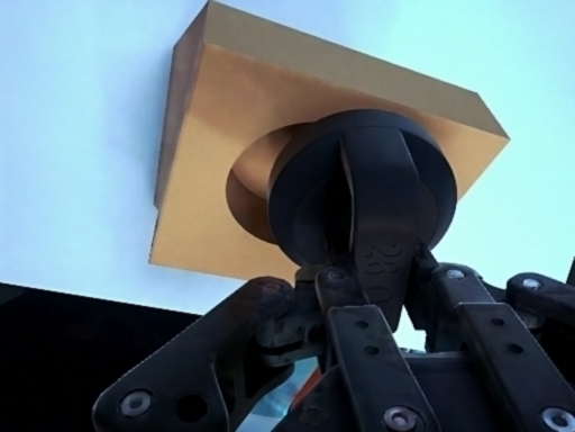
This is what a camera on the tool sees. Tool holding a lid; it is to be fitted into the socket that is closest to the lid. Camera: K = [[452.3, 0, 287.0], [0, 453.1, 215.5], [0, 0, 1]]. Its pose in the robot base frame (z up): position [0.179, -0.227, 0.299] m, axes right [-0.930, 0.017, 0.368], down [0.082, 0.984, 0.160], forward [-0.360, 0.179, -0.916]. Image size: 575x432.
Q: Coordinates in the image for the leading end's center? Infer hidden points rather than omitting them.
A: (356,192)

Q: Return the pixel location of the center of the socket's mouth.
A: (309,193)

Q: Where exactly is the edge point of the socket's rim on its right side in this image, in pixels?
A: (392,175)

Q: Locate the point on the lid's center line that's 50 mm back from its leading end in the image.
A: (376,275)

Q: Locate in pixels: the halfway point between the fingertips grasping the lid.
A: (366,248)

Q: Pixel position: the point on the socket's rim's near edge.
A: (291,124)

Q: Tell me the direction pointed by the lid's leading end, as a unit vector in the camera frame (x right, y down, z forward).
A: [-0.02, -0.60, 0.80]

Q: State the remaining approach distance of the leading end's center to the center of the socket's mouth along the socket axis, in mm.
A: 12.2 mm

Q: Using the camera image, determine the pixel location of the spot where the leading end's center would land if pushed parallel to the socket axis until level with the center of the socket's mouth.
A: (351,173)

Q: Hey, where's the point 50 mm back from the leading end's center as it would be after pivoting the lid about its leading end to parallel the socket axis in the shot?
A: (381,288)

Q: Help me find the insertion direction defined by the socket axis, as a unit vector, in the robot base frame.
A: [-0.25, -0.57, -0.79]

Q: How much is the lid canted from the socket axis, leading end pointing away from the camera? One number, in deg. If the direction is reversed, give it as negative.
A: 8

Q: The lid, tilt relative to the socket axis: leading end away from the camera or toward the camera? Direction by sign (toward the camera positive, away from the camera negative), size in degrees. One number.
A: -8

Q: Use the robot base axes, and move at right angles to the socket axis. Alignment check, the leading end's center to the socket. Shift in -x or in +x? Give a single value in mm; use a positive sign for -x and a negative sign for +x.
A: -15.5

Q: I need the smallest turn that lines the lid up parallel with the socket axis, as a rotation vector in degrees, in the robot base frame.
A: [-7, -3, 4]

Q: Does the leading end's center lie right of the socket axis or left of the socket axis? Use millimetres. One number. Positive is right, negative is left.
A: 20.3

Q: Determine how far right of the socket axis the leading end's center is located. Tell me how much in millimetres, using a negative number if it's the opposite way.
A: 20.3

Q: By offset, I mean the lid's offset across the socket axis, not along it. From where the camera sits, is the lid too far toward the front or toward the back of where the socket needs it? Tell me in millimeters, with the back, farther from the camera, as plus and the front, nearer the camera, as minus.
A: -6.1 mm

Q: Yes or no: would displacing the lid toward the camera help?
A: No
